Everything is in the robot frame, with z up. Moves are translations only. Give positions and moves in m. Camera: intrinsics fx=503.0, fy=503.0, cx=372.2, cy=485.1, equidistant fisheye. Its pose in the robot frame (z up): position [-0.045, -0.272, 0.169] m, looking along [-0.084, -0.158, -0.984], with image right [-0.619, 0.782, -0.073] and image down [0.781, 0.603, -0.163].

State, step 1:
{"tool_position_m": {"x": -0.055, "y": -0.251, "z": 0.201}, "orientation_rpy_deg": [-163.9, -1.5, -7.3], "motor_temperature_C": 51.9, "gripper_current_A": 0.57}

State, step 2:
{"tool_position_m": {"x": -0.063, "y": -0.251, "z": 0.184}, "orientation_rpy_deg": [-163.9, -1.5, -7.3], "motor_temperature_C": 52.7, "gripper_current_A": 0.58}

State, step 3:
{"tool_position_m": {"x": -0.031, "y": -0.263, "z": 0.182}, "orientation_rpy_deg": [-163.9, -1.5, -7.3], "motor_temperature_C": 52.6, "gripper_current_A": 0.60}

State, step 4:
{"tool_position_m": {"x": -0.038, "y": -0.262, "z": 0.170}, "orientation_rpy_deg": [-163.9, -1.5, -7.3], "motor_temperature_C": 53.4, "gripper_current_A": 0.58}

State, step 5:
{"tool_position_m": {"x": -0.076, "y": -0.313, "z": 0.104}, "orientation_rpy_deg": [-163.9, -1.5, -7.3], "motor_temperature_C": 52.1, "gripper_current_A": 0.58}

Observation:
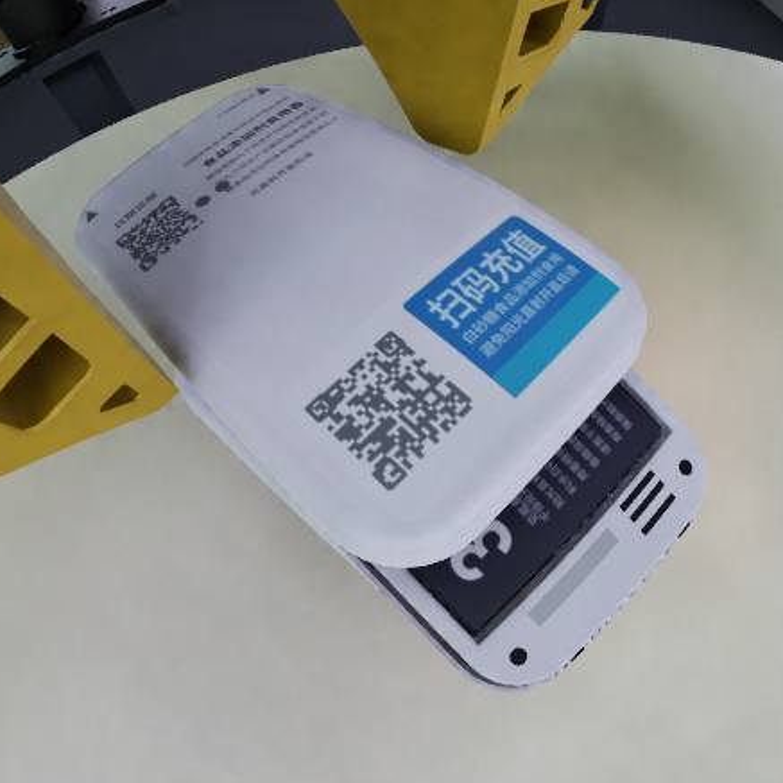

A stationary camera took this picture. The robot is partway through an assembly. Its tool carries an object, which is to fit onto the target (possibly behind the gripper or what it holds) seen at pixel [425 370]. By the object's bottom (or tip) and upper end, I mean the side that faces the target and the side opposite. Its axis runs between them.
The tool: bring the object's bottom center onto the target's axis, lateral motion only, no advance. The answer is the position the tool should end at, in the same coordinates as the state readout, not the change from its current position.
{"x": -0.071, "y": -0.285, "z": 0.104}

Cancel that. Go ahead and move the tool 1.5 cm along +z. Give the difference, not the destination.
{"x": 0.000, "y": 0.000, "z": 0.015}
